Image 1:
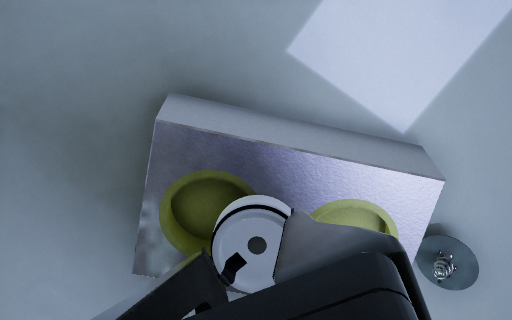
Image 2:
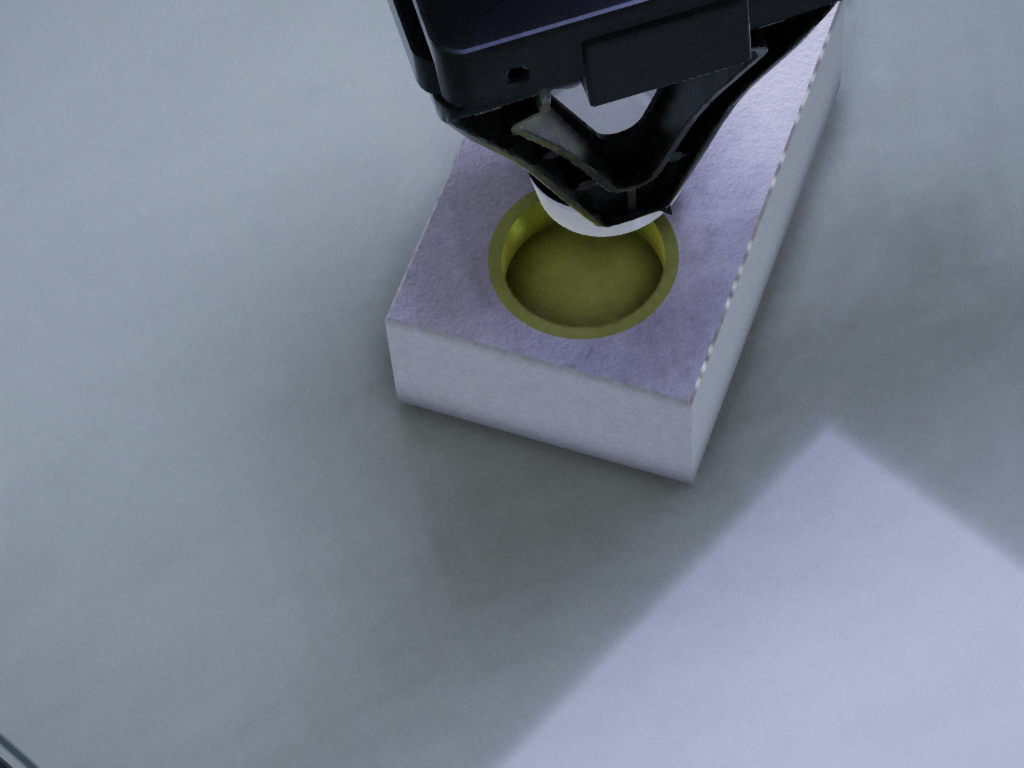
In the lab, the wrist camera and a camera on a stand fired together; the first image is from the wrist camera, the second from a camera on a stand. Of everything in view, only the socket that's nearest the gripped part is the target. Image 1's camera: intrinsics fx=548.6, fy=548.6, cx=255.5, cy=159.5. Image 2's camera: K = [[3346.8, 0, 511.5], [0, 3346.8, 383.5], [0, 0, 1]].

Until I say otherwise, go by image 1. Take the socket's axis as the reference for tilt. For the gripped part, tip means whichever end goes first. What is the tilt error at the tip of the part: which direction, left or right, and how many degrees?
Right, 3°
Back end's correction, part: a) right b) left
a
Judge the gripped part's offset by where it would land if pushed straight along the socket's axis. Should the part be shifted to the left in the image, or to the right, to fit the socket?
It should be shifted to the left.
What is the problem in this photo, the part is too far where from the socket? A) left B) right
B
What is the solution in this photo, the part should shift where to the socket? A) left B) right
A
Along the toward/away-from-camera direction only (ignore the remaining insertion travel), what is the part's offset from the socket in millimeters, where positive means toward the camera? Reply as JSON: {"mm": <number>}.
{"mm": -2.3}
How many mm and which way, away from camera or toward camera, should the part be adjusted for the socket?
2.3 mm toward the camera.
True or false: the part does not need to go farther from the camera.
True
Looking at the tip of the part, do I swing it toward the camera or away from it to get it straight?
Toward
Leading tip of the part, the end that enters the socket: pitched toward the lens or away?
Away
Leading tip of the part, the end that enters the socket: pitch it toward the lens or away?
Toward the lens
